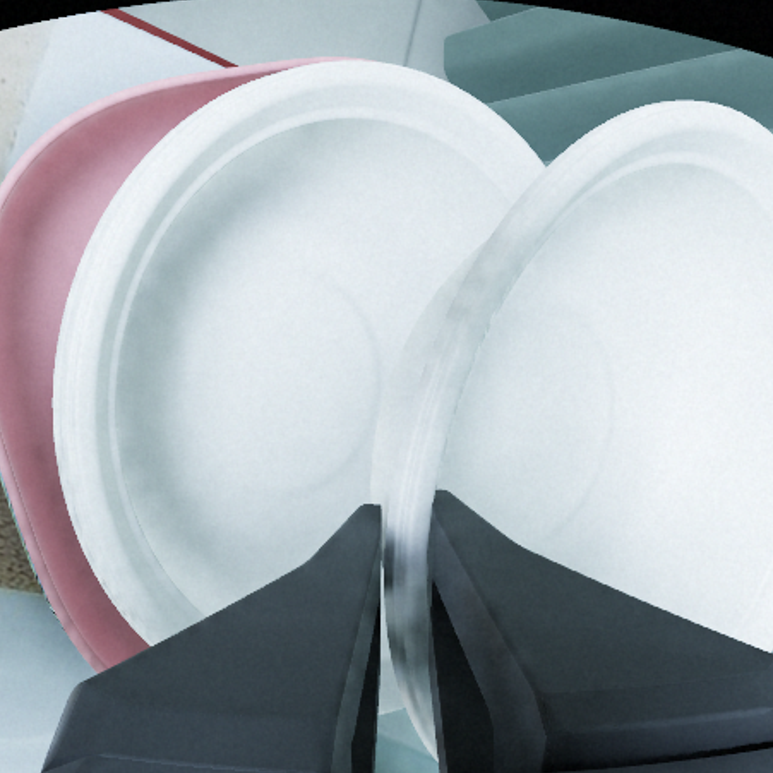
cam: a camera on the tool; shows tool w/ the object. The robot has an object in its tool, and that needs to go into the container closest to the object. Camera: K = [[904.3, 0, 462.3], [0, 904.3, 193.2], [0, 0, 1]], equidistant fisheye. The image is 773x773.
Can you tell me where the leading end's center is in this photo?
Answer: (526, 432)

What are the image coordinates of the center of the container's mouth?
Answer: (400, 399)

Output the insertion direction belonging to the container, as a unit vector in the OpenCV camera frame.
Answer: [-0.68, 0.09, 0.73]

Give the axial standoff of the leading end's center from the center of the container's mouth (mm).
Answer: 9 mm

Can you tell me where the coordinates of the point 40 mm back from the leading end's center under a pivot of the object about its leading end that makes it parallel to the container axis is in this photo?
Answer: (683, 450)

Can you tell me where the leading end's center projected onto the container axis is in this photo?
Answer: (429, 403)

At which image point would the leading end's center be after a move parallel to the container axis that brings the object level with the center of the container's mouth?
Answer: (496, 428)

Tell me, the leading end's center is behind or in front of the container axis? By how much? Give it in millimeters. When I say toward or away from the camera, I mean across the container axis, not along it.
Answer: behind, 28 mm

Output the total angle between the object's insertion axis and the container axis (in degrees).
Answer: 7°
